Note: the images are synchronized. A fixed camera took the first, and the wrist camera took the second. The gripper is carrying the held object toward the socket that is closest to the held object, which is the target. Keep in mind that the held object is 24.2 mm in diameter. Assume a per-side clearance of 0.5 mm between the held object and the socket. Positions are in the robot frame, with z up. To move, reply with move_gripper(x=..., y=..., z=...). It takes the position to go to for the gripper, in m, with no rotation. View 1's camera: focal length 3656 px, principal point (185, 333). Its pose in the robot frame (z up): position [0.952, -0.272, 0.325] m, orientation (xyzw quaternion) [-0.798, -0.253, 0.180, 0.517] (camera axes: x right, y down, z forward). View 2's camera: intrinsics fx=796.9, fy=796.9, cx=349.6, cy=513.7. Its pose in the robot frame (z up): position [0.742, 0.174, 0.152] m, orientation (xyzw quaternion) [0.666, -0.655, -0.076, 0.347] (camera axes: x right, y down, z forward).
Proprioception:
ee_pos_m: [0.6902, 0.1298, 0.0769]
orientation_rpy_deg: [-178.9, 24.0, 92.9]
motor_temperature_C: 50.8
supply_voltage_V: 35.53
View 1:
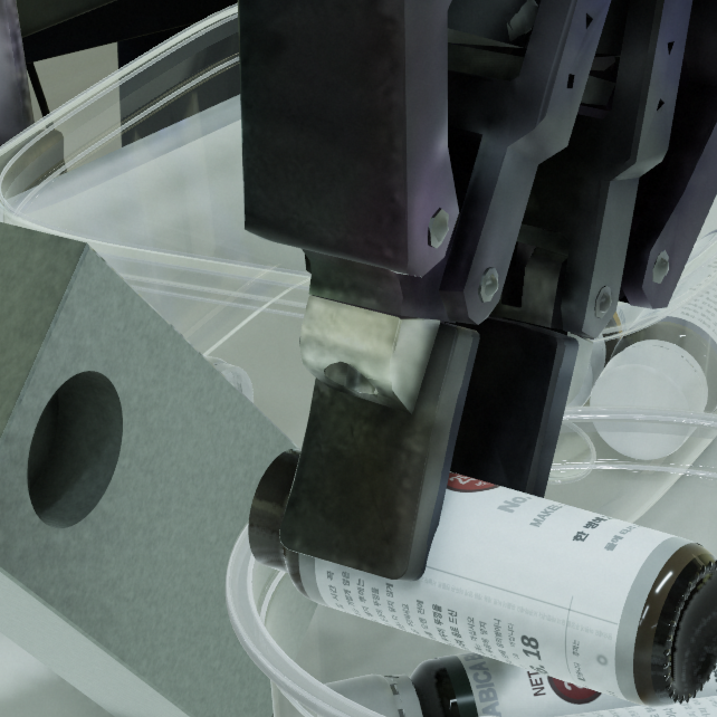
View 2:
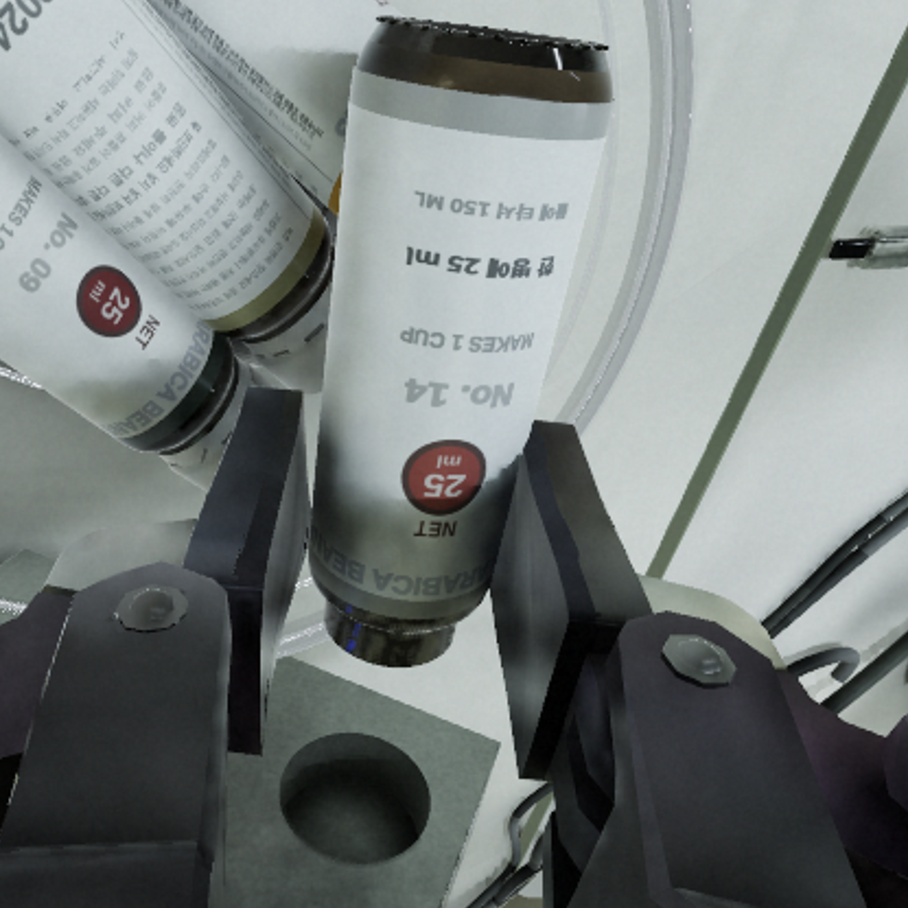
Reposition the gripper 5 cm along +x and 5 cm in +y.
move_gripper(x=0.7402, y=0.1798, z=0.0769)
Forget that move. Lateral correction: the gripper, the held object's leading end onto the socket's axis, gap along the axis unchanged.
move_gripper(x=0.6902, y=0.1302, z=0.0766)
